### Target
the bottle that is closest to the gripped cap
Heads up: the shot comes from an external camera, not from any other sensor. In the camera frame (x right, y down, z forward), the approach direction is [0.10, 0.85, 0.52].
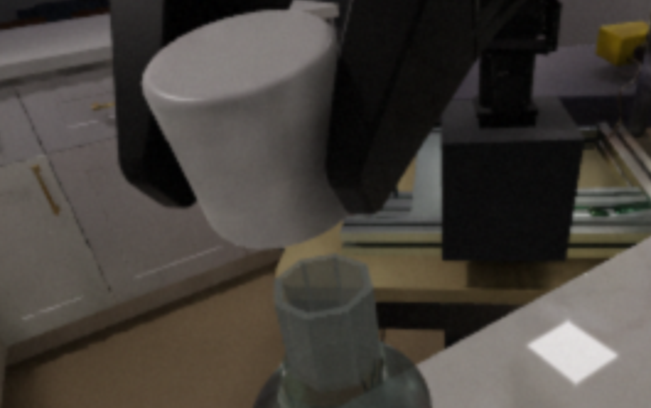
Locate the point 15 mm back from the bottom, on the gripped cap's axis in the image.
[254, 97]

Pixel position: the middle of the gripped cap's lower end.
[286, 189]

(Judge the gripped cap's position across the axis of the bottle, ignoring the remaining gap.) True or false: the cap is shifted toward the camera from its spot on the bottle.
True

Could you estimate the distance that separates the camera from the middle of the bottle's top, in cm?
8.4 cm

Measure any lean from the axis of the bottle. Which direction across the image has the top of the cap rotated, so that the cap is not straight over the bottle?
Left

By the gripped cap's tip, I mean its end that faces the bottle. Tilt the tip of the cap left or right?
Left

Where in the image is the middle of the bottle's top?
[322, 283]

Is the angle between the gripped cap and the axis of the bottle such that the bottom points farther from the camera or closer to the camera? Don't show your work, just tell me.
Farther

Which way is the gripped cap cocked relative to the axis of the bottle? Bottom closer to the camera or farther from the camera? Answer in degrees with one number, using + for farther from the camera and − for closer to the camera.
+13

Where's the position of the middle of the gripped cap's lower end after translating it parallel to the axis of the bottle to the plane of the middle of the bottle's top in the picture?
[308, 300]
